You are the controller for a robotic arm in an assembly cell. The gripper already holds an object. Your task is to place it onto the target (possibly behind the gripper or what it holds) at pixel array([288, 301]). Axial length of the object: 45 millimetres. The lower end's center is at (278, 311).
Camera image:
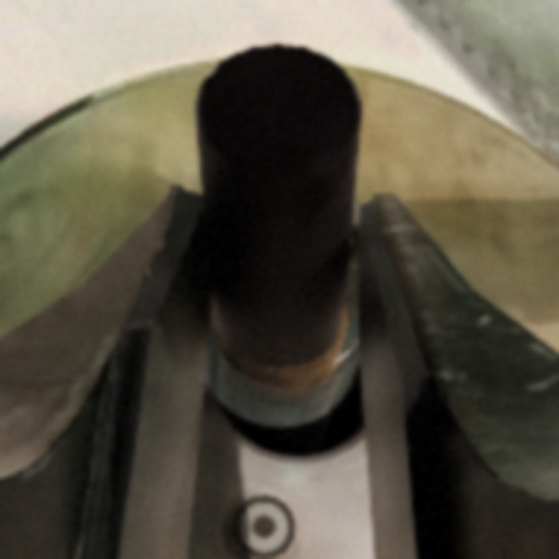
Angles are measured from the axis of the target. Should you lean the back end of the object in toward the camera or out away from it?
toward

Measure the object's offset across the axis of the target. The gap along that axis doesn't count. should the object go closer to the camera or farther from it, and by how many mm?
farther from the camera, 4.6 mm

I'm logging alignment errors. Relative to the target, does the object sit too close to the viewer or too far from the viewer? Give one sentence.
It sits too close to the viewer.

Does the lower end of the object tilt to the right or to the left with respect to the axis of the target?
right

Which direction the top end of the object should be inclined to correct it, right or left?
It should be inclined to the right.

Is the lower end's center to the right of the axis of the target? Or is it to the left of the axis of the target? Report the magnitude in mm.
left, 1.1 mm

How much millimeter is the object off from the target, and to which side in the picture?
1.1 mm to the left

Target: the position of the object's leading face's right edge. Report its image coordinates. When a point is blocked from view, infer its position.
(343, 321)

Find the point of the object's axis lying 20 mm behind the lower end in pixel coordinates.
(278, 230)

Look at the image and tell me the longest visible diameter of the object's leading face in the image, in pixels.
132 px

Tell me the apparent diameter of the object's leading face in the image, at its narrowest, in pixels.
116 px

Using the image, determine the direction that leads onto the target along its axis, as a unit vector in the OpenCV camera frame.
[-0.09, 0.59, 0.80]

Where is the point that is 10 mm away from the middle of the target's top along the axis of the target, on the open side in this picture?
(295, 267)

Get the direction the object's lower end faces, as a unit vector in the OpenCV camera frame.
[0.00, 0.63, 0.78]

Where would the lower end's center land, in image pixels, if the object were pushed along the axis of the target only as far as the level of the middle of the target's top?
(275, 328)

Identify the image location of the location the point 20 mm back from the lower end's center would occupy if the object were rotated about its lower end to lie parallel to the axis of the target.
(292, 237)

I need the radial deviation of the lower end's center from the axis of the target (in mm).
4.7 mm
